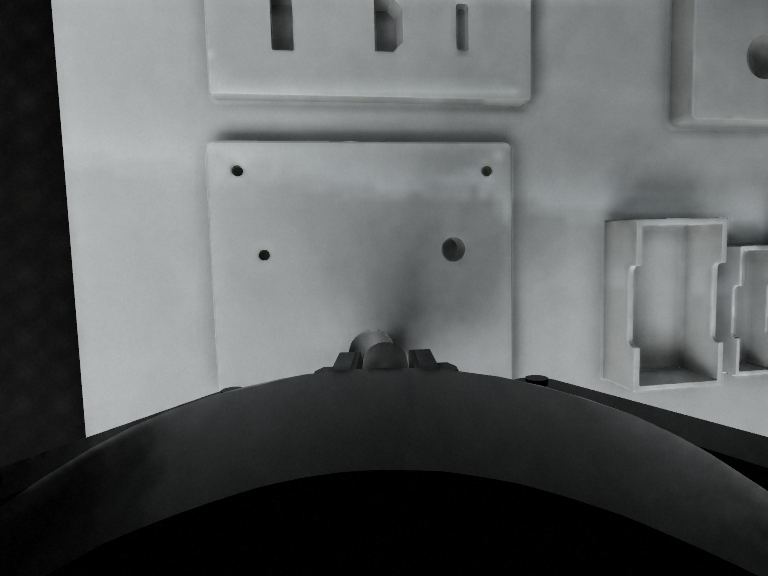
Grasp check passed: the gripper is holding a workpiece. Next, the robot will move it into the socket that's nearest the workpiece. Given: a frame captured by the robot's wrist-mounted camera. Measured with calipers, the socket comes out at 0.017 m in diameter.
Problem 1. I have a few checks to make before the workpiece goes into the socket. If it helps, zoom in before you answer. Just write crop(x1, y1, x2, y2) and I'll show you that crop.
crop(320, 290, 440, 410)
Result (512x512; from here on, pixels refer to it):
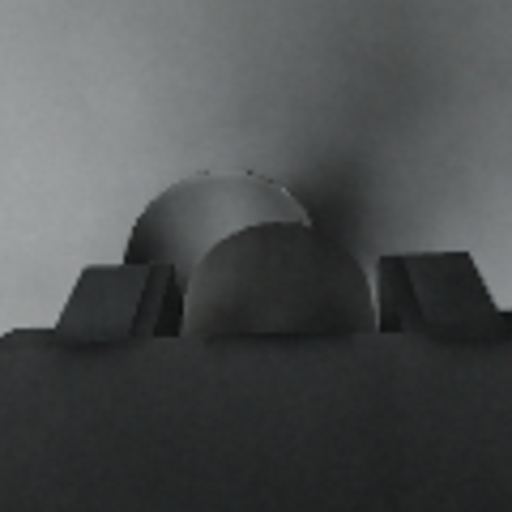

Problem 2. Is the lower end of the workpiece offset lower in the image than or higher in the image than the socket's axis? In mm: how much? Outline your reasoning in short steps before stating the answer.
Leading end at x=278, y=312, socket at x=223, y=268
Gap along the axis ≈ 6.0 mm
Pushed straight in, it lands at x=267, y=296
Its miss has a component of 29.4 px toward the bottom of the picture
Scale that way ≈ 11.29 px/mm
Offset = 29.4 / 11.29 = 2.6 mm
Answer: 2.6 mm lower

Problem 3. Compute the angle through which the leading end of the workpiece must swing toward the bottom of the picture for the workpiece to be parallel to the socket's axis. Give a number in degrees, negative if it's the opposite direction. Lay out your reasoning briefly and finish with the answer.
Leading end at x=278, y=312
10 mm back along its center line: x=279, y=351
If it were straight, that would be at x=299, y=341
The difference has a component of 9.6 px toward the bottom of the picture
At about 12.26 px/mm, that's 9.6 / 12.26 = 0.8 mm
Its rear end leans asin(0.8 / 10) = 5° that way, so its leading end points toward the top of the picture
Answer: 5

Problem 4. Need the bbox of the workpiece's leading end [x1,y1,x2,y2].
[184, 220, 373, 402]

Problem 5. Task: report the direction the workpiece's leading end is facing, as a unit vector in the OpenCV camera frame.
[0.00, -0.16, 0.99]

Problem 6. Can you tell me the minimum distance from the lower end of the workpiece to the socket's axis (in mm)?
4.7
